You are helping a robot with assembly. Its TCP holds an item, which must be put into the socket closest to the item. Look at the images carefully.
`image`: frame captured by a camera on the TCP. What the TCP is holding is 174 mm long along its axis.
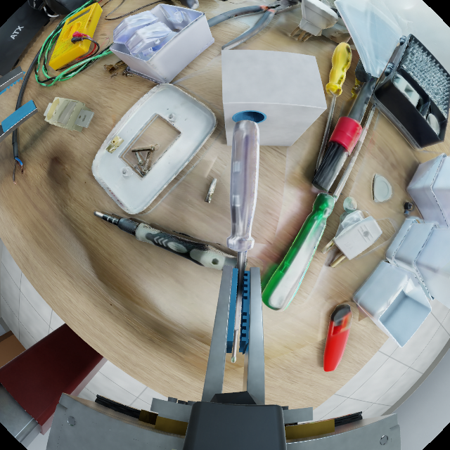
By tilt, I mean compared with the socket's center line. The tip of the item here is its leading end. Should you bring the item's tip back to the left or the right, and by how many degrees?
The left, 4°
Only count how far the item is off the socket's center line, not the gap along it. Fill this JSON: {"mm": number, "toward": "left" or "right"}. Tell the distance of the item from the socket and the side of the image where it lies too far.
{"mm": 2, "toward": "left"}
